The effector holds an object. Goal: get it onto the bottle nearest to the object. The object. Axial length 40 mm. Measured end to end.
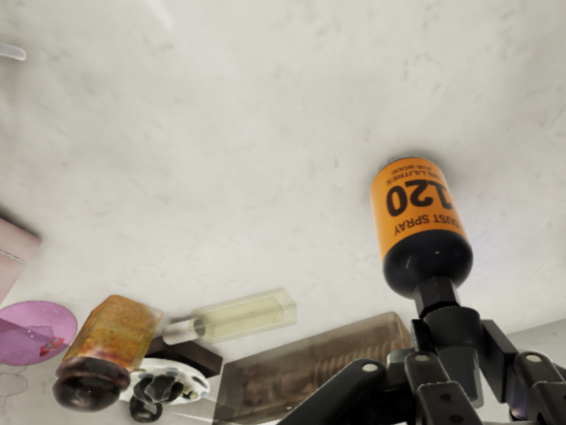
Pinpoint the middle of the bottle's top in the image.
[440, 313]

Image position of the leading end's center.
[450, 318]

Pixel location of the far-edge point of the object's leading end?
[453, 329]

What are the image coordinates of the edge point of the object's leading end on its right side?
[479, 314]

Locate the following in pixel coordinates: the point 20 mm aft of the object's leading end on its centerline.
[456, 359]

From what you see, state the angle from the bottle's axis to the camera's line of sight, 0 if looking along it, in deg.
59

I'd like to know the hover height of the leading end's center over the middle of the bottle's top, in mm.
3

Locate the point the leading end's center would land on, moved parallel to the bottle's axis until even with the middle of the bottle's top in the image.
[449, 313]

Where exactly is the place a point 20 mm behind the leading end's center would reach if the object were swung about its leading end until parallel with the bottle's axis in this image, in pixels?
[462, 357]

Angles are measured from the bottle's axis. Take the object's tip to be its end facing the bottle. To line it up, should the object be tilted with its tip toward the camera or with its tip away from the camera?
Tilt it 4° with its tip away from the camera.

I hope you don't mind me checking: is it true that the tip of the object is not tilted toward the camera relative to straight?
No

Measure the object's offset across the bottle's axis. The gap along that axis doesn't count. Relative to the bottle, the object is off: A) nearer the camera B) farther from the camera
B

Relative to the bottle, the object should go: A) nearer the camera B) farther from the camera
A

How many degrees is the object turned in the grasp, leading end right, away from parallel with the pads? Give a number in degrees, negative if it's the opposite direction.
-1

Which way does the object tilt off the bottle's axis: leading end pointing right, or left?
right

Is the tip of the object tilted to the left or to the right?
The tip is tilted to the right.

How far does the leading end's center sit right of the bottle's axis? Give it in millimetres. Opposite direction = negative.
4

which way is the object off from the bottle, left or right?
right

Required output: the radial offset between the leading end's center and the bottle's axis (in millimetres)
4
